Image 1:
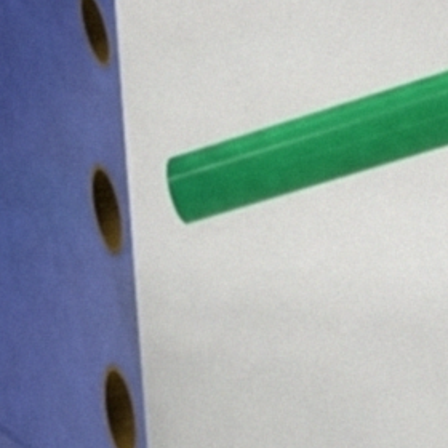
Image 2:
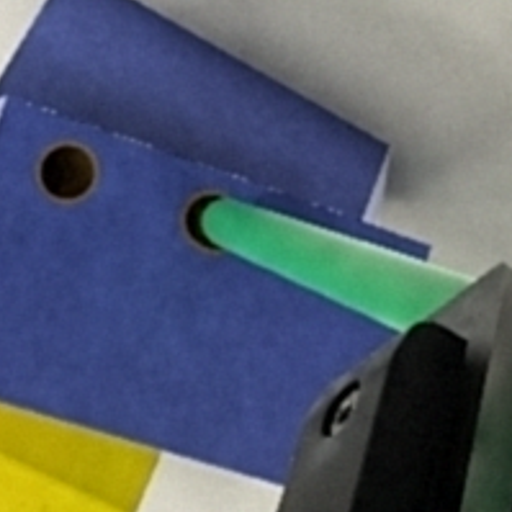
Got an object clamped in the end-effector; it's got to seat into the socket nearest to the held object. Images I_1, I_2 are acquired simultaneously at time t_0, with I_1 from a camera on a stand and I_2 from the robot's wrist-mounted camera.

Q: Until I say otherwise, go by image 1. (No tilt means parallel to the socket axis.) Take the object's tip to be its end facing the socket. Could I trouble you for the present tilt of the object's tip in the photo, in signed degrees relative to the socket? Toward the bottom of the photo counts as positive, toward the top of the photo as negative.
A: +3°
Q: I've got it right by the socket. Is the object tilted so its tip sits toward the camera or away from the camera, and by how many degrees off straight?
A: Tip away from the camera, 4°
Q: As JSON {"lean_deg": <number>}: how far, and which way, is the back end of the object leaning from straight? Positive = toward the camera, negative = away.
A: {"lean_deg": 4}
